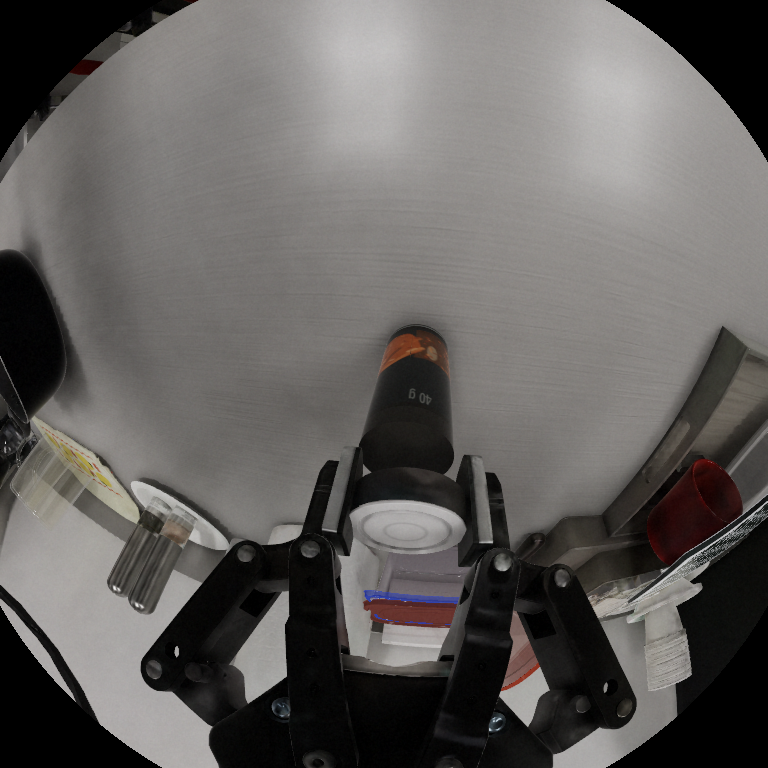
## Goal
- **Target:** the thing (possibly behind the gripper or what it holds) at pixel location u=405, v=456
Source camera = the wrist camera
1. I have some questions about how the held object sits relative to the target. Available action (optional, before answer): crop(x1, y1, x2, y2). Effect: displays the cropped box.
crop(290, 380, 480, 570)
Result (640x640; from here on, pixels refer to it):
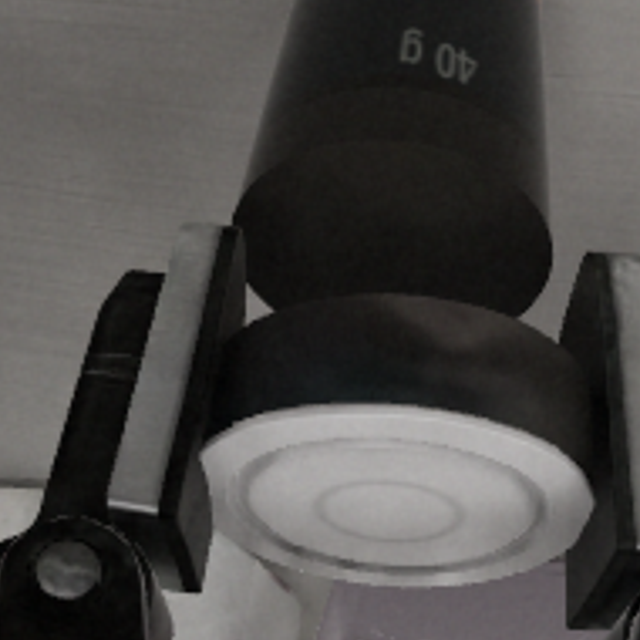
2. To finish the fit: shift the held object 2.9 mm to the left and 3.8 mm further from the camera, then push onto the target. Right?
Yes. It's already straight, so go ahead.
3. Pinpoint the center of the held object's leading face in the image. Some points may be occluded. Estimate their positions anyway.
(398, 407)
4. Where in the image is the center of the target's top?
(390, 258)
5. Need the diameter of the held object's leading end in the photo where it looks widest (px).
382 px
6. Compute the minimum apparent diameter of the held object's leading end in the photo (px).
195 px
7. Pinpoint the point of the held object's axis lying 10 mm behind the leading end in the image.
(391, 490)
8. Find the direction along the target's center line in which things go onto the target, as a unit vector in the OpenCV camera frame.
[0.14, -0.59, 0.80]
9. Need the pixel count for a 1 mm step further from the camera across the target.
5.2
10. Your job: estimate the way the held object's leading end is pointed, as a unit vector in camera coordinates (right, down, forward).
[0.12, -0.60, 0.79]
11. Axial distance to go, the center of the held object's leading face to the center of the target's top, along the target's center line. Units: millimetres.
24.0 mm
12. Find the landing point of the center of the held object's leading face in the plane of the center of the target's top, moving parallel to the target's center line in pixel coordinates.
(415, 240)
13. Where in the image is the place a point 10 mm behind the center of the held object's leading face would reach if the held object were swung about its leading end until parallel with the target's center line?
(389, 489)
